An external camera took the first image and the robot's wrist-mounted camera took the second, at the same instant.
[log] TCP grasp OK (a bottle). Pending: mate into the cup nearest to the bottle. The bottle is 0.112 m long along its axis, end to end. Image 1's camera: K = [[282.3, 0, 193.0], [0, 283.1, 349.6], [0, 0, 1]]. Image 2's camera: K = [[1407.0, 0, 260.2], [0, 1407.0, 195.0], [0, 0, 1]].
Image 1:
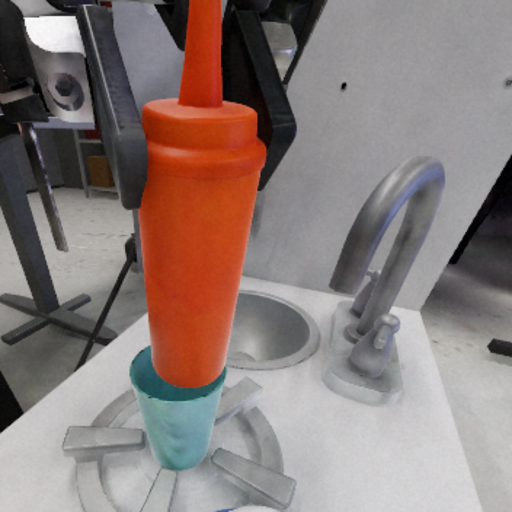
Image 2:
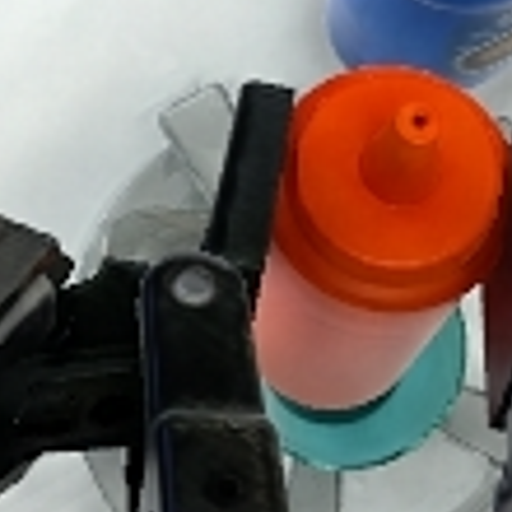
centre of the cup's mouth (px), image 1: [178, 366]
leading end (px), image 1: [188, 358]
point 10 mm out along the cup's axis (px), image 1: [178, 351]
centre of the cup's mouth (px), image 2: [344, 345]
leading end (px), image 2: [328, 320]
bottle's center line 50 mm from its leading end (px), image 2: [359, 253]
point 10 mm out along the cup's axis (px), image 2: [346, 344]
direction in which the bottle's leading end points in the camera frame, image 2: [-0.05, 0.30, 0.95]
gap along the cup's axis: 7.3 mm
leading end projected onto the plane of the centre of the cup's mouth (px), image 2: [327, 321]
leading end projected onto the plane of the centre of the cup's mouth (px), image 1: [188, 370]

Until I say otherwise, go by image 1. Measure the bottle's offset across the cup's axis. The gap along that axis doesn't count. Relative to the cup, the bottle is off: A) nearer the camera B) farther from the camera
A

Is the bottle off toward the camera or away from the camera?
toward the camera

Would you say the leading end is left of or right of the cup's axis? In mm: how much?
right, 5.1 mm

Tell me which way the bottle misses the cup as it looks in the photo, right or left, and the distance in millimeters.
Right, 5.1 millimeters

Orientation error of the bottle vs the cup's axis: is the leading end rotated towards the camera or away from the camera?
away

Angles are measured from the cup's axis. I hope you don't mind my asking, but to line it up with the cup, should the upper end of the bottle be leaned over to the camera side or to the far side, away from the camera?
Far side
